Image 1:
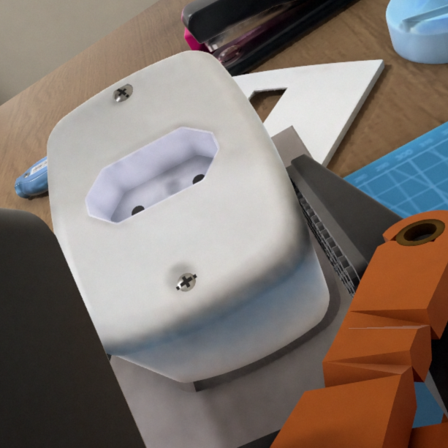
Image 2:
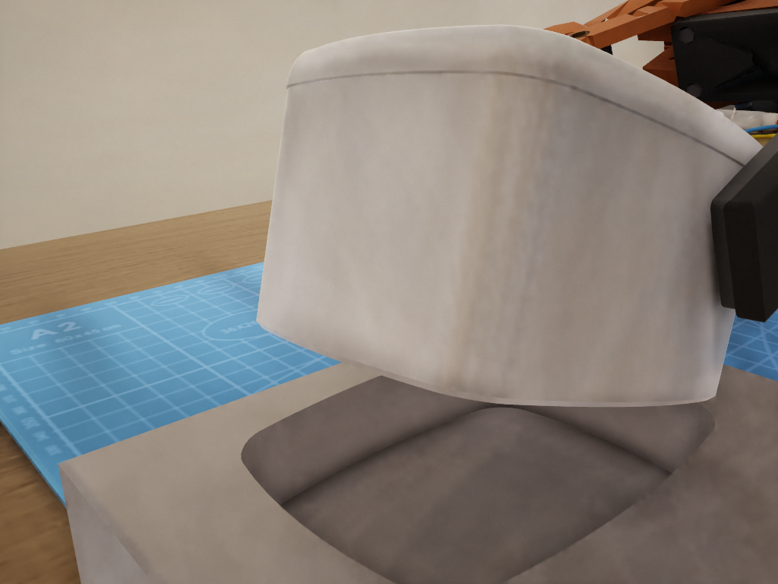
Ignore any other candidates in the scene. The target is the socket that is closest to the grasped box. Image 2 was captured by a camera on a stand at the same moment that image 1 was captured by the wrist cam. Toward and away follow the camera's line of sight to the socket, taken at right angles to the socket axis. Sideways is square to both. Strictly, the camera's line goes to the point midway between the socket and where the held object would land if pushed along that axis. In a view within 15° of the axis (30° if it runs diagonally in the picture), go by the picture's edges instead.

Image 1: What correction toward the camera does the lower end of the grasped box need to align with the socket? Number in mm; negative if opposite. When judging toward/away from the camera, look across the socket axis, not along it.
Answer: -1.3
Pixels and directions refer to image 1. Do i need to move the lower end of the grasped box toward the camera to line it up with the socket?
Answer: No
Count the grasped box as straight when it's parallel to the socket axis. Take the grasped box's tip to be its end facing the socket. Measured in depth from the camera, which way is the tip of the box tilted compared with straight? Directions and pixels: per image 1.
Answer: Away from the camera
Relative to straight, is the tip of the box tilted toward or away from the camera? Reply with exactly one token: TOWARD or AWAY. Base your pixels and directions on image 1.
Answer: AWAY
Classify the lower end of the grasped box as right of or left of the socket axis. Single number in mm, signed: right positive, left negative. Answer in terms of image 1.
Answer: -0.9
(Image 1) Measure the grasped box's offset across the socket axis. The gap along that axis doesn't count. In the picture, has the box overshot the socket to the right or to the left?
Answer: It has overshot to the left.
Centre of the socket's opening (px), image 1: [232, 270]
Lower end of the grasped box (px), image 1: [212, 249]
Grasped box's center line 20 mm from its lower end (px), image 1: [189, 222]
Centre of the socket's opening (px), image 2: [483, 430]
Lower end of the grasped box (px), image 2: [492, 362]
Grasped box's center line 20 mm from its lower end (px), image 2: [513, 253]
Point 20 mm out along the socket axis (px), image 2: [485, 330]
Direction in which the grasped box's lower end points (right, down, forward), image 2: [-0.18, 0.98, 0.06]
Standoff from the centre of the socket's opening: 13.5 mm
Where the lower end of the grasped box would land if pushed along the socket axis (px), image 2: [491, 429]
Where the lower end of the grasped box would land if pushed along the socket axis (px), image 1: [231, 273]
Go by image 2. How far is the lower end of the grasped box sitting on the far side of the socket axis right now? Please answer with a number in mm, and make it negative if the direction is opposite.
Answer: +0.7
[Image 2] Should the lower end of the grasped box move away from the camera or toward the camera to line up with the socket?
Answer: Toward
